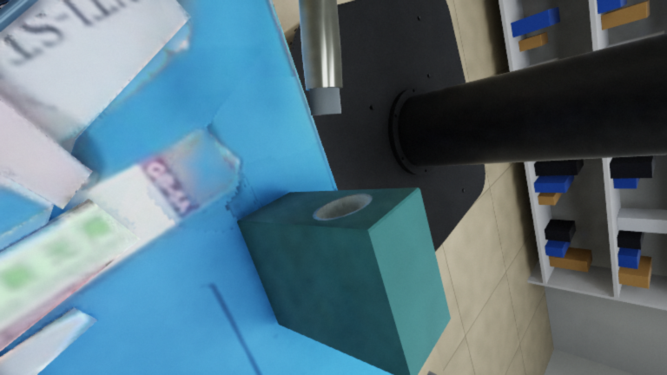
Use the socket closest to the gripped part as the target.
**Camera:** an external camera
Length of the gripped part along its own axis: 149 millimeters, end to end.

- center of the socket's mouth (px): [342, 206]

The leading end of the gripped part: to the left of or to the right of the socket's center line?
right

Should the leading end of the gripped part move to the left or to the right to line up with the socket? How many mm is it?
left, 2.9 mm

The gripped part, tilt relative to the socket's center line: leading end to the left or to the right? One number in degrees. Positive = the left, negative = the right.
12.7

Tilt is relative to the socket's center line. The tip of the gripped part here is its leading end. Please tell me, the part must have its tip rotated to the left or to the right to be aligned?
To the right.

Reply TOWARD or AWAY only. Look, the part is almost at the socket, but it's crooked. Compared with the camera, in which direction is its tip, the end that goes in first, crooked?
TOWARD
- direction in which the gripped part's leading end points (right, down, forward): [0.07, 0.98, 0.20]

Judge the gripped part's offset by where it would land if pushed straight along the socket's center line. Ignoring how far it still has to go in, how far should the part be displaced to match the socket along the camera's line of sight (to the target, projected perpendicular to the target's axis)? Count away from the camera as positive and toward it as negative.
+3.0 mm

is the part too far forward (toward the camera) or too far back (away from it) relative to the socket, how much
too far forward, 3.0 mm
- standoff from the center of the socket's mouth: 24.8 mm
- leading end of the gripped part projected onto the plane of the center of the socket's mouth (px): [353, 206]
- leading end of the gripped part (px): [326, 114]
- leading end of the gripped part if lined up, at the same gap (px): [314, 117]
